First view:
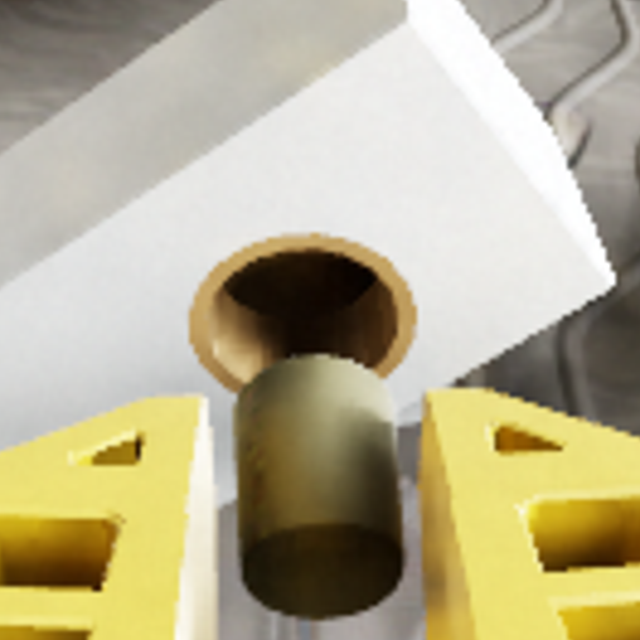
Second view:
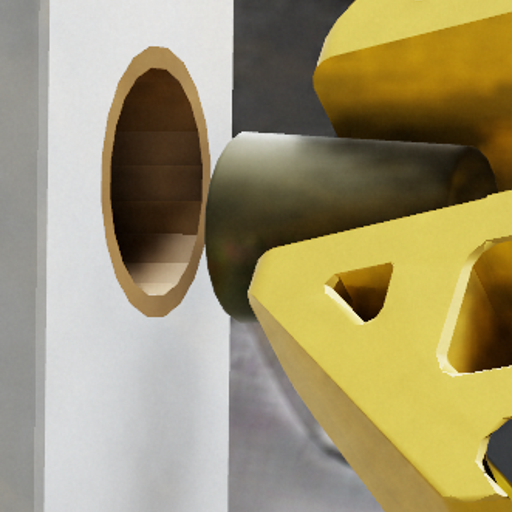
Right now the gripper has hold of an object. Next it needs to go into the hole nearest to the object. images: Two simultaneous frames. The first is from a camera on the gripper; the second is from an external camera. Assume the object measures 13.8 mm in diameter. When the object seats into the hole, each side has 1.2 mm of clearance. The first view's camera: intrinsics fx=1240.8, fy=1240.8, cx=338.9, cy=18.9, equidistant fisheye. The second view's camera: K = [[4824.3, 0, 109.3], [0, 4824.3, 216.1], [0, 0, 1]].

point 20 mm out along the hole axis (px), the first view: [315, 498]
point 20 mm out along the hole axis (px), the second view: [418, 183]
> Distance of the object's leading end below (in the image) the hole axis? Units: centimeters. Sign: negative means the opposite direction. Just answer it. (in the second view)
0.32
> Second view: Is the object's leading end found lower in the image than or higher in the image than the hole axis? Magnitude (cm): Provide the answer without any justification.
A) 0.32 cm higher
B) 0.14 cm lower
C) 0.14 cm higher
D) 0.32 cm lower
D
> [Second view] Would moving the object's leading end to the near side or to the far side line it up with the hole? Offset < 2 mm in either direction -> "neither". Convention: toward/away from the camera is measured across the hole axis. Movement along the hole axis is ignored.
near side
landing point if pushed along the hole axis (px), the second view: [187, 226]
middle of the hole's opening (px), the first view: [302, 325]
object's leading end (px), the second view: [240, 227]
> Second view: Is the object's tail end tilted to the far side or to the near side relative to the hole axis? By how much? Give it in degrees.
0.6° to the near side
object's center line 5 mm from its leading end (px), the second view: [304, 228]
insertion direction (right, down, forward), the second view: [-0.91, -0.01, 0.41]
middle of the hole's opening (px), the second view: [157, 181]
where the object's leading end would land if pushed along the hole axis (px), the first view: [310, 380]
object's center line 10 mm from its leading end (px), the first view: [318, 498]
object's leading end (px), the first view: [313, 413]
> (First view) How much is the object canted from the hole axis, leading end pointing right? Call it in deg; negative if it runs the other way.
0.9
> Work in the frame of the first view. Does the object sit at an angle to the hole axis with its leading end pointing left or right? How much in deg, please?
0.9° right
